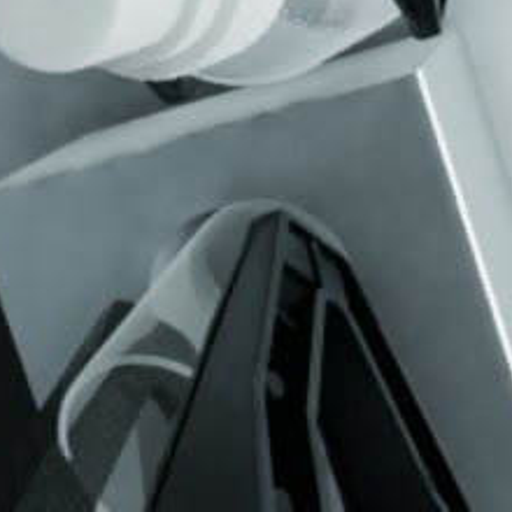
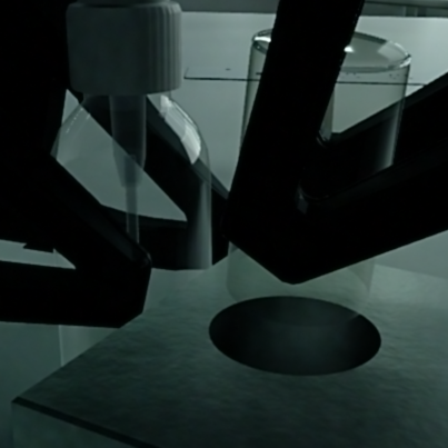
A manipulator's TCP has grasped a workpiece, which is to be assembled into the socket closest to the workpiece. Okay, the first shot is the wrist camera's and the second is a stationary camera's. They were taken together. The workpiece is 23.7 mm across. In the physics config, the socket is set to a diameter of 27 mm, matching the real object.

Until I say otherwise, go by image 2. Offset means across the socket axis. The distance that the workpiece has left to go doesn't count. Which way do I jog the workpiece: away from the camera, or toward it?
toward

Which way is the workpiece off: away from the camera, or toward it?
away

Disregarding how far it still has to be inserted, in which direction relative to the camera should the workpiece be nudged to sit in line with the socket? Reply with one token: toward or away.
toward

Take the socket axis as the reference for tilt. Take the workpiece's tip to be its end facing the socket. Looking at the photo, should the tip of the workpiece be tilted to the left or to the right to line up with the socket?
To the right.

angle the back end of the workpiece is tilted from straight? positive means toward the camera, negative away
+6.7°

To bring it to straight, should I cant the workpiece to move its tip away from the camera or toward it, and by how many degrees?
Tip toward the camera, 6.7°

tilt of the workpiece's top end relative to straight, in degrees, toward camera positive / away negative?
+6.7°
